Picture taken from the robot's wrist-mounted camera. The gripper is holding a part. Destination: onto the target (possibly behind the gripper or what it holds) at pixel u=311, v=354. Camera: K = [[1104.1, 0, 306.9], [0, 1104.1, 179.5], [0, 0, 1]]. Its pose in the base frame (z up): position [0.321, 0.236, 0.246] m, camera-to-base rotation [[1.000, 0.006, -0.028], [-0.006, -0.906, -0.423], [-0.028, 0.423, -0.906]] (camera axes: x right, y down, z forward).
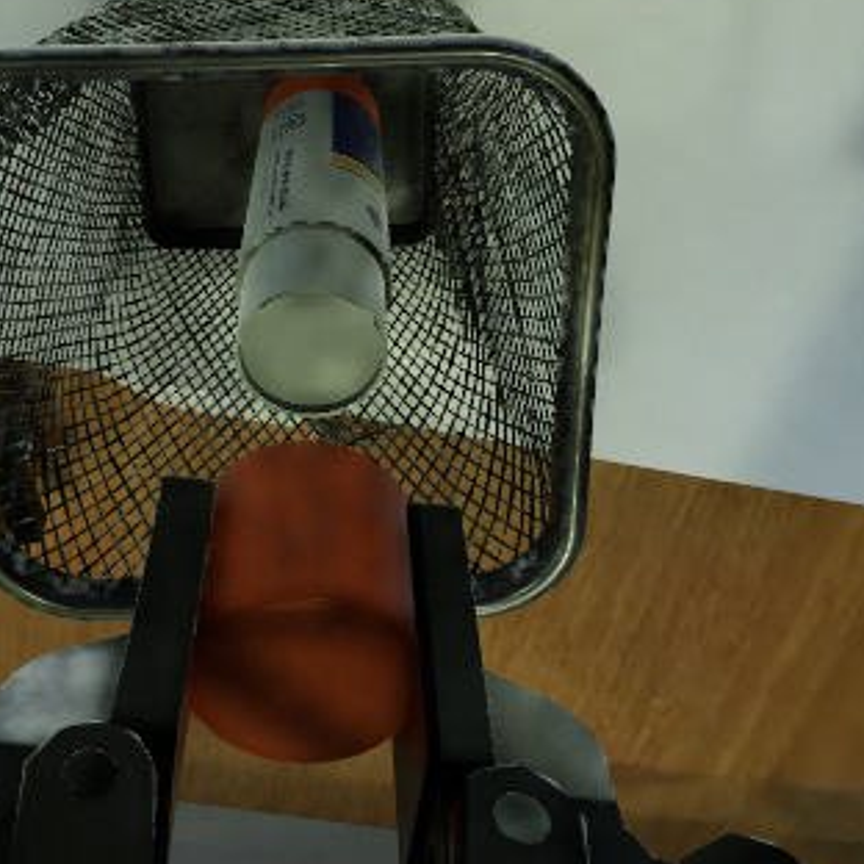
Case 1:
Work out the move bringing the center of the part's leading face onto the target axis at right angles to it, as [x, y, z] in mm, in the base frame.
[-0.2, 5.1, 0.0]
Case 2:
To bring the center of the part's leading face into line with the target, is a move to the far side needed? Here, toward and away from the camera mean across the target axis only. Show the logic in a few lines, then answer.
Leading end at (307, 524), target at (311, 354)
Gap along the axis ≈ 31.5 mm
Pushed straight on, it lands at (312, 382)
Its miss has a component of 27.1 px to the far side
Scale that way ≈ 5.36 px/mm
Offset = 27.1 / 5.36 = 5.1 mm
Answer: No
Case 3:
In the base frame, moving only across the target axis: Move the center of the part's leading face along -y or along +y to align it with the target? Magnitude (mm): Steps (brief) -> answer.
Move right ≈ -0.4 mm, along [1.00, -0.04, 0.00]
Move to the far side ≈ -5.1 mm, along [-0.04, -1.00, 0.00]
y: -0.4 × -0.04 + -5.1 × -1.0 = 5.1 mm
Answer: 5.1 mm +y
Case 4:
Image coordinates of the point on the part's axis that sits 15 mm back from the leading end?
(304, 613)
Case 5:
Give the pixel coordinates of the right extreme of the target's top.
(388, 358)
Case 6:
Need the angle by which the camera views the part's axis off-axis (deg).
42
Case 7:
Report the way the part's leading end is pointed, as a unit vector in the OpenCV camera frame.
[0.02, -0.42, 0.91]
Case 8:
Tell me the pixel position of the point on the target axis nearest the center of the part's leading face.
(305, 493)
